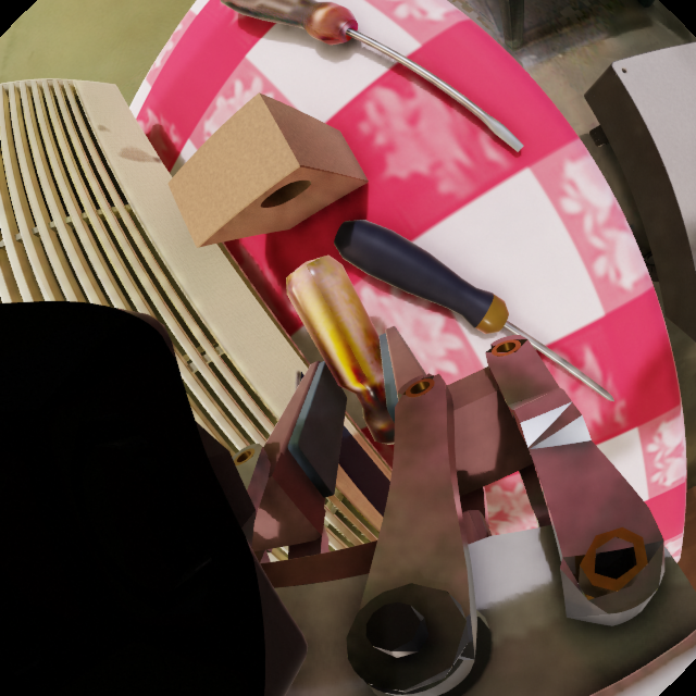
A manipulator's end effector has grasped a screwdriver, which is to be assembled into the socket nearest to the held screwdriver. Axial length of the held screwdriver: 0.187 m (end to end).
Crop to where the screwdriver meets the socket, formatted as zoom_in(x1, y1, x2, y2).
zoom_in(110, 90, 480, 460)
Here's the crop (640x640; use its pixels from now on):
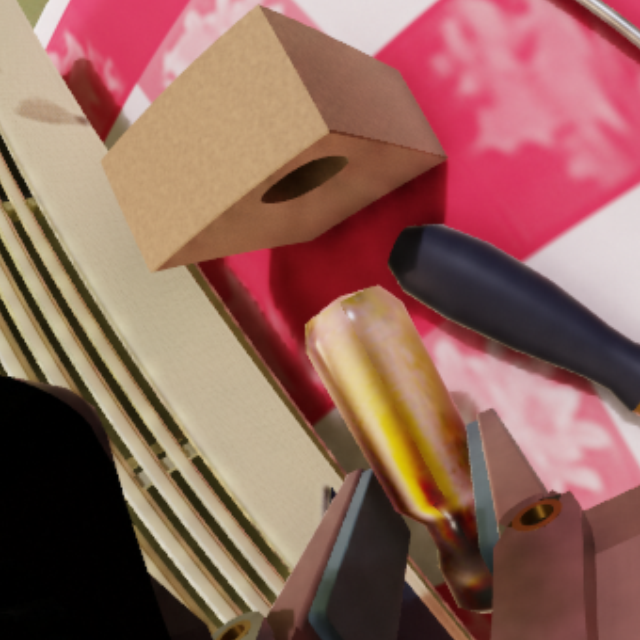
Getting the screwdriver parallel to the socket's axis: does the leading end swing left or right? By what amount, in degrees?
right, 1°
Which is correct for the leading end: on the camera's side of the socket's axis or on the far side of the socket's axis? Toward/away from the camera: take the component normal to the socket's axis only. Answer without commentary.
camera's side
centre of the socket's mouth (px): (305, 180)
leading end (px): (338, 297)
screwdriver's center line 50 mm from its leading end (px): (440, 487)
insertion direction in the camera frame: [-0.45, -0.87, -0.22]
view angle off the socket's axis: 73°
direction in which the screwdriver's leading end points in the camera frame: [-0.47, -0.86, -0.20]
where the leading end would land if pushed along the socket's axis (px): (273, 172)
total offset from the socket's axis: 18.7 mm
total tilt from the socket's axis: 1°
